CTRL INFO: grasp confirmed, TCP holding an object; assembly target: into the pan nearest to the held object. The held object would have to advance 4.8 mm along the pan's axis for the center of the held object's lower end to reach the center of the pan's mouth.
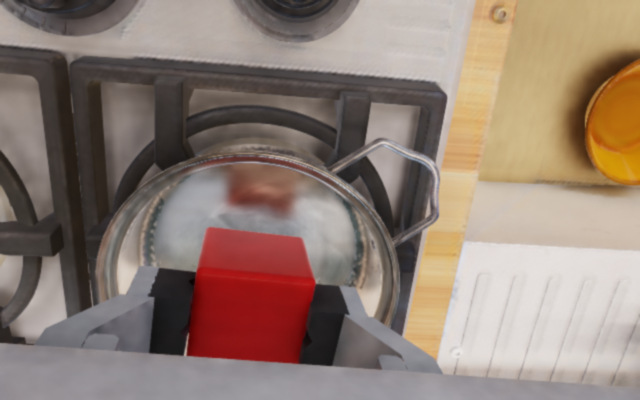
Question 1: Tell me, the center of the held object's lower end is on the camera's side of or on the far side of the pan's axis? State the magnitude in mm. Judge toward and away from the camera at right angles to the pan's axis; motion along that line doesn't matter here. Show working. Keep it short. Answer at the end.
Leading end at x=249, y=274, pan at x=251, y=295
Gap along the axis ≈ 4.8 mm
Pushed straight in, it lands at x=250, y=266
Its miss has a component of 29.0 px towards the camera
Scale that way ≈ 2.66 px/mm
Offset = 29.0 / 2.66 = 10.9 mm
Final answer: 10.9 mm to the camera's side
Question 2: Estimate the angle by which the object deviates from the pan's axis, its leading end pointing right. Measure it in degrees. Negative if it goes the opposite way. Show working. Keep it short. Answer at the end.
Leading end at x=249, y=274
20 mm back along its center line: x=249, y=308
If it were straight, that would be at x=243, y=312
The difference has a component of 5.3 px right
At about 3.71 px/mm, that's 5.3 / 3.71 = 1.4 mm
Its tail end leans asin(1.4 / 20) = 4° that way, so its leading end points left
Final answer: -4
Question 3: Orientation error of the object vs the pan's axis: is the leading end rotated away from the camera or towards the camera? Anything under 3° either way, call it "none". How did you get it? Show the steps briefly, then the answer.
If it were straight, the object would be seen about 31° from end-on
It's seen about 27° from end-on
Its tail end leans 31 - 27 = 4° towards the camera, so its leading end points away from the camera
Final answer: away
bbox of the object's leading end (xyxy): [195, 224, 304, 319]
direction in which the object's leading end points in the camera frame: [-0.14, -0.32, 0.94]
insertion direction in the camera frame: [-0.06, -0.38, 0.92]
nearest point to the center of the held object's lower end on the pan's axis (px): x=250, y=304
